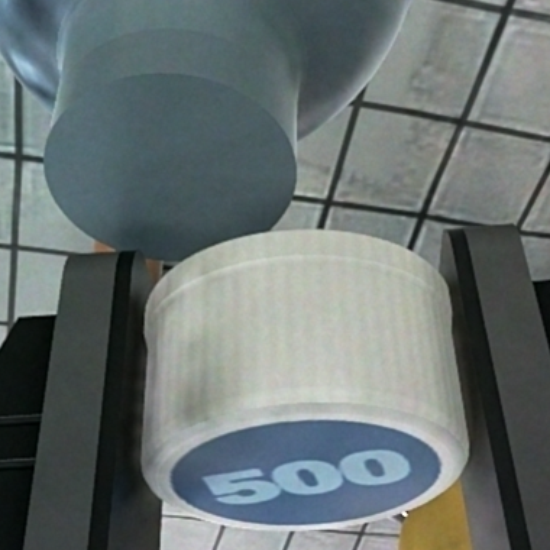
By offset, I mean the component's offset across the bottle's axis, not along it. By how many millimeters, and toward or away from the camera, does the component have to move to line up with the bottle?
12.2 mm toward the camera.

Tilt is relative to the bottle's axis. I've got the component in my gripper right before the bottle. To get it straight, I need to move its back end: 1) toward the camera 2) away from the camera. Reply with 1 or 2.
1

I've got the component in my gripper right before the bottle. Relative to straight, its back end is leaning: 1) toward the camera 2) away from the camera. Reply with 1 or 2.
2

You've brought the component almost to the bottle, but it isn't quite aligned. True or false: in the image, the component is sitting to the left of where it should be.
False

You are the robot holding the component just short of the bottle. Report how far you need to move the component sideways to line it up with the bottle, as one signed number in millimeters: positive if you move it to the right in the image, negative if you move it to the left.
-13.3 mm

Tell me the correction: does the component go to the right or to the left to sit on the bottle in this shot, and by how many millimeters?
To the left, 13.3 millimeters
